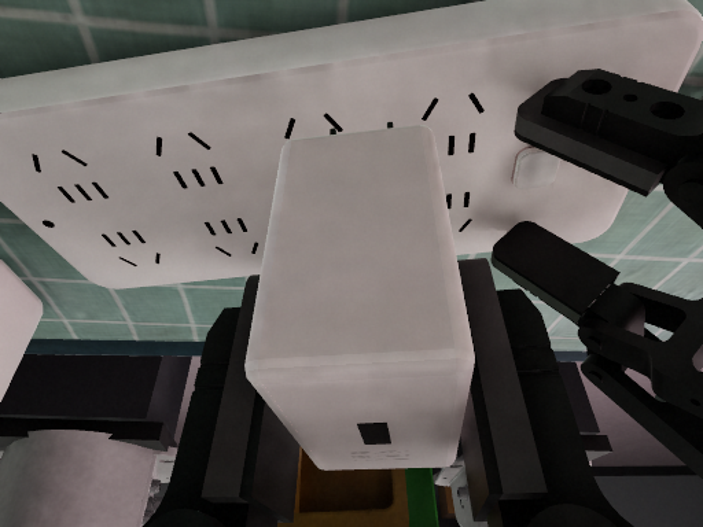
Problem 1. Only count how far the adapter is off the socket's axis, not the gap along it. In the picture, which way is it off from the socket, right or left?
right
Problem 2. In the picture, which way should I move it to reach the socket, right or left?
left
